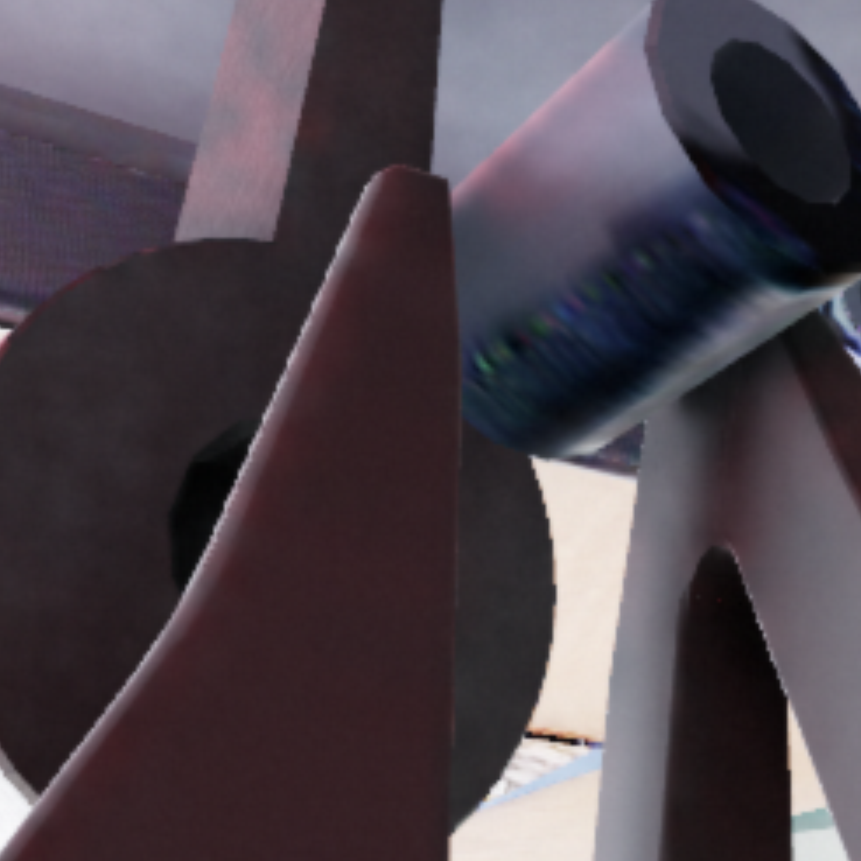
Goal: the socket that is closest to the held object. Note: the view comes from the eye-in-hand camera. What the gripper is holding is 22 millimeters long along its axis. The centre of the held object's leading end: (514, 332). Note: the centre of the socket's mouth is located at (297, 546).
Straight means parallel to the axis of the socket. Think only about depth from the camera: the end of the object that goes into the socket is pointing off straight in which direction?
Toward the camera

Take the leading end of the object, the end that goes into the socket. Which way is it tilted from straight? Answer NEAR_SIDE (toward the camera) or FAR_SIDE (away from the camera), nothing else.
NEAR_SIDE

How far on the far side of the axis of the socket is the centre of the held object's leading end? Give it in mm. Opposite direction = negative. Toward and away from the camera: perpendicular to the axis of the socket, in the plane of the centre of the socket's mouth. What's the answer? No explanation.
-0.5

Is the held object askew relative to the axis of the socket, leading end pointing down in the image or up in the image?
down

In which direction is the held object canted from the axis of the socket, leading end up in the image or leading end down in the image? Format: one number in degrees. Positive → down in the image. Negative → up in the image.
8.0
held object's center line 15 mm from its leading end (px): (686, 193)
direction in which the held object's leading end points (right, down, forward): [-0.64, 0.46, 0.62]
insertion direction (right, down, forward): [-0.68, 0.32, 0.66]
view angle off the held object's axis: 46.7°
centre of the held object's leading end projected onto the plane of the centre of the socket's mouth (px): (253, 473)
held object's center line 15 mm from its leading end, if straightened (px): (697, 234)
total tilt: 8.6°
